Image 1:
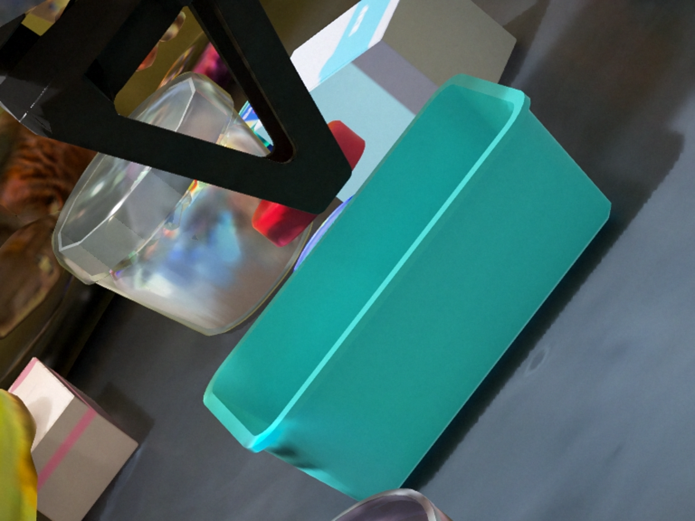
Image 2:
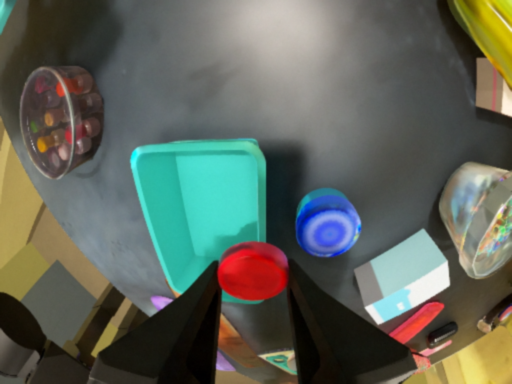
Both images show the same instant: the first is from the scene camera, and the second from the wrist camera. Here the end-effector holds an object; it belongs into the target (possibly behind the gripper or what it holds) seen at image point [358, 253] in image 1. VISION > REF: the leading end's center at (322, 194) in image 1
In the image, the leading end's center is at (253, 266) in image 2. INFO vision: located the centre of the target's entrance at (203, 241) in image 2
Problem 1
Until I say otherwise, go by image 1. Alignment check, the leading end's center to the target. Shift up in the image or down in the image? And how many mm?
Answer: Down, 6.0 mm
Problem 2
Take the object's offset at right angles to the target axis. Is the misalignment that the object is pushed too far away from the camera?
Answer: Yes
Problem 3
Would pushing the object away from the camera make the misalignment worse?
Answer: Yes
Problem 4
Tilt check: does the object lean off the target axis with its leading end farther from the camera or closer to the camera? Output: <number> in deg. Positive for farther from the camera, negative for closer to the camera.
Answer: -7
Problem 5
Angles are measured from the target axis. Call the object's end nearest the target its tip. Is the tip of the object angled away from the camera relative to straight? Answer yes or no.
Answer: no
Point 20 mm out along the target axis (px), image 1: (297, 205)
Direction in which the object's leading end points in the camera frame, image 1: [0.76, 0.62, 0.17]
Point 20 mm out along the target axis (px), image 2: (191, 267)
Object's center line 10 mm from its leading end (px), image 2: (253, 281)
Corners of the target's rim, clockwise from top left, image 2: (133, 153), (257, 149), (260, 301), (175, 290)
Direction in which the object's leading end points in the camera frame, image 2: [-0.02, -0.46, 0.89]
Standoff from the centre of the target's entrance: 8.6 mm
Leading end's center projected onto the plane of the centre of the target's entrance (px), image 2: (255, 255)
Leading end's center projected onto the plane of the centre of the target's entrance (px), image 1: (347, 214)
